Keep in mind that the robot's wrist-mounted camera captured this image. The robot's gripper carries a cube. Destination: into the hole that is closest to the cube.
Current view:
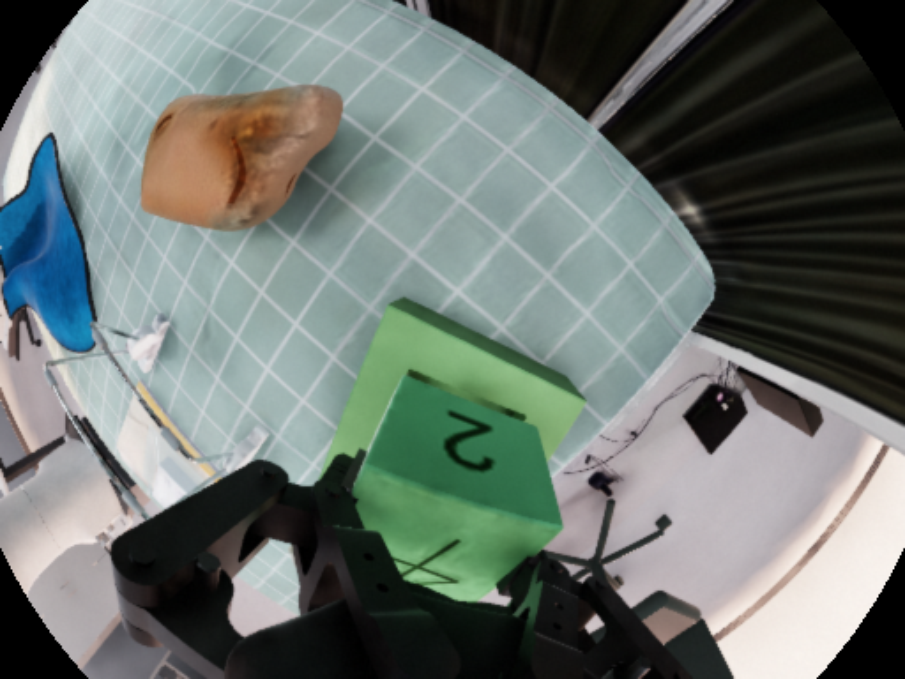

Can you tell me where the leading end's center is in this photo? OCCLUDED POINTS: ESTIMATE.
(440, 455)

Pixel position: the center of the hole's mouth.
(440, 445)

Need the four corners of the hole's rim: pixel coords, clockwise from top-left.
(411, 362), (526, 416), (465, 510), (363, 467)

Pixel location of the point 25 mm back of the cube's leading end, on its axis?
(435, 489)

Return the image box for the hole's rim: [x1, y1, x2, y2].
[363, 362, 526, 510]

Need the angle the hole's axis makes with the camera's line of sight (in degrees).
30

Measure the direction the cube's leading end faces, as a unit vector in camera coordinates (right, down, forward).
[0.06, -0.33, 0.94]

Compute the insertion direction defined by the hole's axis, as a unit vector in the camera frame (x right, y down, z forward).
[0.05, -0.21, 0.98]

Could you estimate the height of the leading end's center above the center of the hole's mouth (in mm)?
33.0

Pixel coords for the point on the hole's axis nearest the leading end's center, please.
(435, 476)

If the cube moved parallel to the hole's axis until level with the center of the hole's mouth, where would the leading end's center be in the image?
(444, 426)

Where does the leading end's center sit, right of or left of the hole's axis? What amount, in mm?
0.4 mm right

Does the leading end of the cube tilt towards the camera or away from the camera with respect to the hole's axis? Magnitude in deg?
7° towards

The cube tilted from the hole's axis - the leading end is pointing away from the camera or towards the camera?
towards

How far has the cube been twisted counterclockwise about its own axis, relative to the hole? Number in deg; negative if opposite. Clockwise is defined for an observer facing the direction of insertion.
-1

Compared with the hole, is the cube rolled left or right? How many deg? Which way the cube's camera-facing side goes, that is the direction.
1° right

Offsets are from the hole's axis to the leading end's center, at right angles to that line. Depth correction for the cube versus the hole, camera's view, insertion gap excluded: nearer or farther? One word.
farther

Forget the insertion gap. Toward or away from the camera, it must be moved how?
Away from the camera
